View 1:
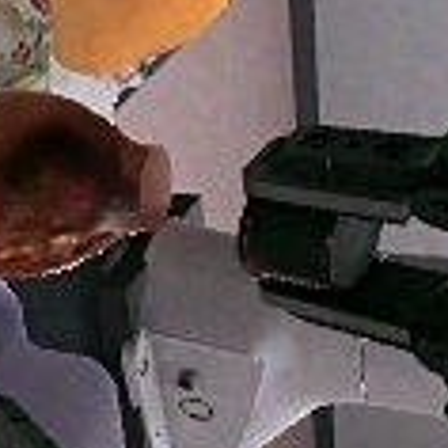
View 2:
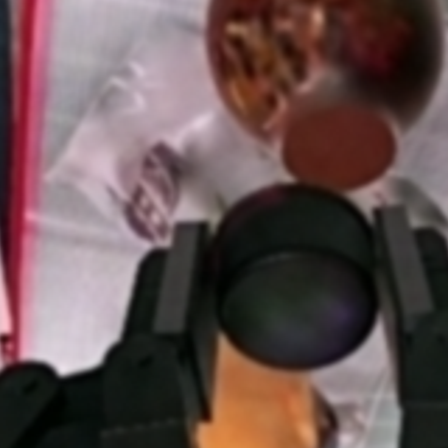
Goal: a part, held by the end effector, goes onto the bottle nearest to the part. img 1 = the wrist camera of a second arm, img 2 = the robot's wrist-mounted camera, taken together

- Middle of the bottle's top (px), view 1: [156, 188]
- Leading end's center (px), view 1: [270, 221]
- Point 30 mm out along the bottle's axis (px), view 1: [276, 193]
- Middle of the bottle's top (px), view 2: [339, 152]
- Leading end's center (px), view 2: [293, 251]
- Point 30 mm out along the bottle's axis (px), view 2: [351, 252]
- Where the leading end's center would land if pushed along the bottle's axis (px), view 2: [288, 161]
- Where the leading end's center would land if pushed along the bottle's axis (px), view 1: [164, 215]
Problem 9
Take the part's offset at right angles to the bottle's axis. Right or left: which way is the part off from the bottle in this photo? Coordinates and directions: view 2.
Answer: It's off to the left.
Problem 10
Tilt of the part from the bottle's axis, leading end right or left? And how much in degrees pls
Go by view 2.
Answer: 1 deg left
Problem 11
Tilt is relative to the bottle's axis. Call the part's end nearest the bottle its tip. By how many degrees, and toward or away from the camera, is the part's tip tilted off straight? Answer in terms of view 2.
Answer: 14 degrees, away from the camera.
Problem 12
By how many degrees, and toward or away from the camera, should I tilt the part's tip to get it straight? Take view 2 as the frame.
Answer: 14 degrees, toward the camera.
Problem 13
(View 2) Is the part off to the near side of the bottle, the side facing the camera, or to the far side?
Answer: far
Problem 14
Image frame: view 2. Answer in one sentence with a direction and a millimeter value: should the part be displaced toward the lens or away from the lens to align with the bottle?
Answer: It should be displaced 1.6 mm toward the lens.
